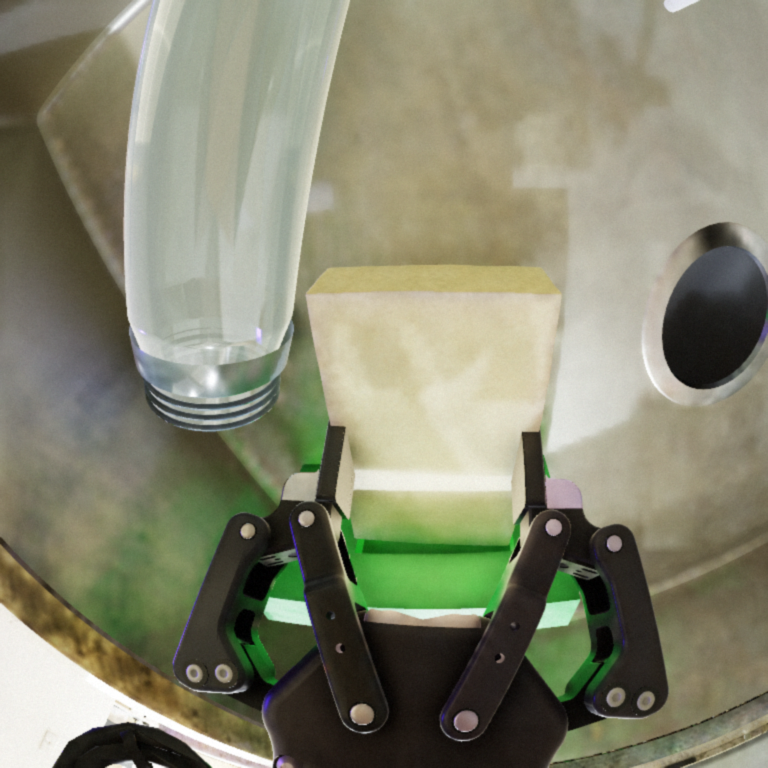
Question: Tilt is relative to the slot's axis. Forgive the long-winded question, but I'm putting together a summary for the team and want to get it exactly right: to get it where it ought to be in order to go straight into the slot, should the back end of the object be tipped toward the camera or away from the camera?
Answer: Away
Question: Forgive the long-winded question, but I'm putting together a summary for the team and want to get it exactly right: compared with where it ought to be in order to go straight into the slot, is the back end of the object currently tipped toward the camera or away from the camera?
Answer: Toward
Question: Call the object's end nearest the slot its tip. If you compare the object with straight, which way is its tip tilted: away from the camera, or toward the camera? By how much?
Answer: Away from the camera, 4 degrees
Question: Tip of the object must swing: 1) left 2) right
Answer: 2
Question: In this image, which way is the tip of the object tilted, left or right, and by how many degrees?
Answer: Left, 4 degrees
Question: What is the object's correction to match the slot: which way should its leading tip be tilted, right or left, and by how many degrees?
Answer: Right, 4 degrees
